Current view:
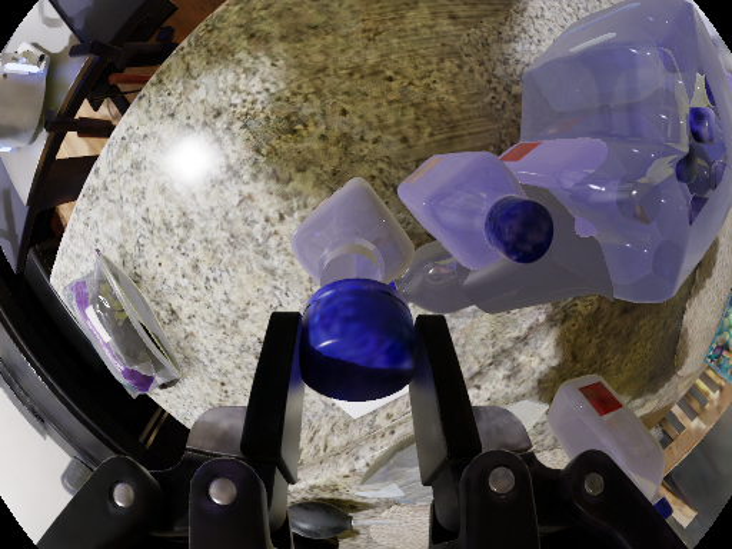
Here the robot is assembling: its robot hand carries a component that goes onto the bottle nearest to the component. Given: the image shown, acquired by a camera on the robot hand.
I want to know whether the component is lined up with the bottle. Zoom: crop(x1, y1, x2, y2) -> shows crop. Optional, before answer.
crop(240, 180, 480, 420)
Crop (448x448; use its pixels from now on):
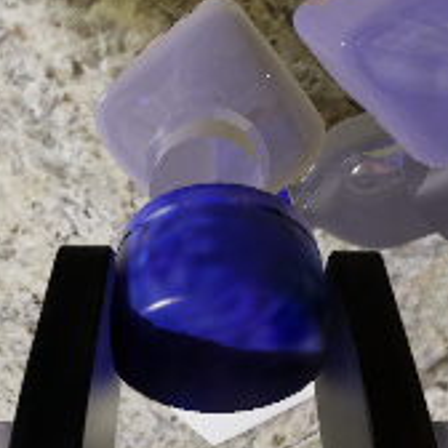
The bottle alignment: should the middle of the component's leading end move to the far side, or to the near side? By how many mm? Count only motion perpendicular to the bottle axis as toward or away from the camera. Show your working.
Leading end at [217, 263], bottle at [207, 191]
Gap along the axis ≈ 42.3 mm
Pushed straight on, it lands at [215, 166]
Its miss has a component of 24.8 px to the near side
Scale that way ≈ 4.16 px/mm
Offset = 24.8 / 4.16 = 6.0 mm
=> far side, 6.0 mm
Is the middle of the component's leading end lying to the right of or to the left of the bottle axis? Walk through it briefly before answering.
Leading end at [217, 263], bottle at [207, 191]
Gap along the axis ≈ 42.3 mm
Pushed straight on, it lands at [215, 166]
Its miss has a component of 8.6 px right
Scale that way ≈ 4.46 px/mm
Offset = 8.6 / 4.46 = 1.9 mm
=> right
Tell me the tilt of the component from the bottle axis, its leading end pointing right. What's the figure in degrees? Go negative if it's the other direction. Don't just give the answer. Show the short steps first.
Leading end at [217, 263]
10 mm back along its center line: [218, 313]
If it were straight, that would be at [218, 300]
The difference has a component of 0.4 px left
At about 7.3 px/mm, that's 0.4 / 7.3 = 0.1 mm
Its tail end leans asin(0.1 / 10) = 1° that way, so its leading end points right
=> 1
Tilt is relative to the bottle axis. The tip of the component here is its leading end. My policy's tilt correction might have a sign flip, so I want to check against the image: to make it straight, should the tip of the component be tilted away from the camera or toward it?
The tip should be tilted away from the camera.
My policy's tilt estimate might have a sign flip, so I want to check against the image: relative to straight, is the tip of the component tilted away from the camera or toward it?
The tip is tilted toward the camera.
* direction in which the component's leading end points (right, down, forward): [-0.03, -0.59, 0.81]
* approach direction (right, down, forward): [-0.04, -0.36, 0.93]
